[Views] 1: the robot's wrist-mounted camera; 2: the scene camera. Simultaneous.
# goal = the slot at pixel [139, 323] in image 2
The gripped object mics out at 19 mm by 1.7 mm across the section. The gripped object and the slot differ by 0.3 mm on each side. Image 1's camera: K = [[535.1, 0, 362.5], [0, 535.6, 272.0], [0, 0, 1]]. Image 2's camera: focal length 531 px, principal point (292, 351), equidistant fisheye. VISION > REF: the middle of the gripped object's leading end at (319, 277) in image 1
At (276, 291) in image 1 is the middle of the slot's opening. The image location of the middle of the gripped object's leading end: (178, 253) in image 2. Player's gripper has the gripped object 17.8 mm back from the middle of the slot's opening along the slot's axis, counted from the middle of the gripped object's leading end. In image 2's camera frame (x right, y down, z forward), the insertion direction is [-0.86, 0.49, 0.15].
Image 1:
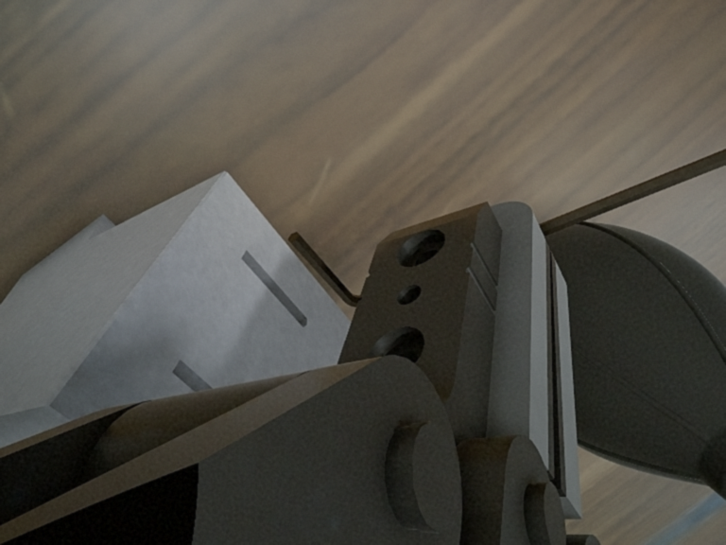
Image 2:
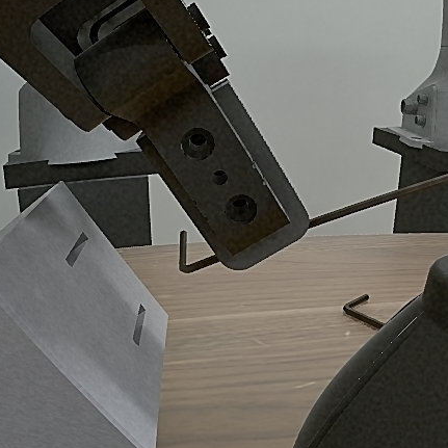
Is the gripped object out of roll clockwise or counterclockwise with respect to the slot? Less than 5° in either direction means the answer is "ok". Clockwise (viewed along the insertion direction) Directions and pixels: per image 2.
Counterclockwise
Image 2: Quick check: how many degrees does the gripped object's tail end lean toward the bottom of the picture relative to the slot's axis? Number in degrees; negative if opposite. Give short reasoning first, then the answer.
Leading end at (178, 253)
50 mm back along its center line: (366, 184)
If it were straight, that would be at (351, 148)
The difference has a component of 38.9 px toward the bottom of the picture
At about 4.05 px/mm, that's 38.9 / 4.05 = 9.6 mm
Its tail end leans asin(9.6 / 50) = 11° that way, so its leading end points toward the top of the picture
Answer: 11
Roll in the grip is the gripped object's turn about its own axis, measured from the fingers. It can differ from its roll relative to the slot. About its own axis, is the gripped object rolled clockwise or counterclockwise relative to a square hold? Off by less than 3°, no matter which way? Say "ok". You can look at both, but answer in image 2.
Counterclockwise
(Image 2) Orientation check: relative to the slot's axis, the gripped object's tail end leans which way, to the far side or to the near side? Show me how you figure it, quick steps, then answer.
If it were straight, the gripped object would be seen about 76° from end-on
It's seen about 78° from end-on
Its tail end leans 78 - 76 = 2° to the far side, so its leading end points to the near side
Answer: Far side
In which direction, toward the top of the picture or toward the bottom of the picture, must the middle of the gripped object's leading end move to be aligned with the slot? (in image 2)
Down
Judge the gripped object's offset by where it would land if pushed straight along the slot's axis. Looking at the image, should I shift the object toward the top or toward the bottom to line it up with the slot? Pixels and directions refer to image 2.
Shift it toward the bottom of the image.
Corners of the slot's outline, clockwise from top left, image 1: (246, 249), (308, 320), (304, 329), (241, 258)
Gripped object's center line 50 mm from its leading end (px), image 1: (659, 130)
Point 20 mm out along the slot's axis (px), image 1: (363, 264)
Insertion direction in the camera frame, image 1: [-0.82, 0.25, 0.52]
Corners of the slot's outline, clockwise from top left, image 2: (140, 303), (145, 309), (138, 347), (132, 340)
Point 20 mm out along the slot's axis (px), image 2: (203, 282)
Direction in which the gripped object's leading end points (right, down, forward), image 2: [-0.94, 0.34, 0.06]
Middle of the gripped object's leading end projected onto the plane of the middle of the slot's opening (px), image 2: (122, 290)
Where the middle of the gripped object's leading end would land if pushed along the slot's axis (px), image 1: (240, 302)
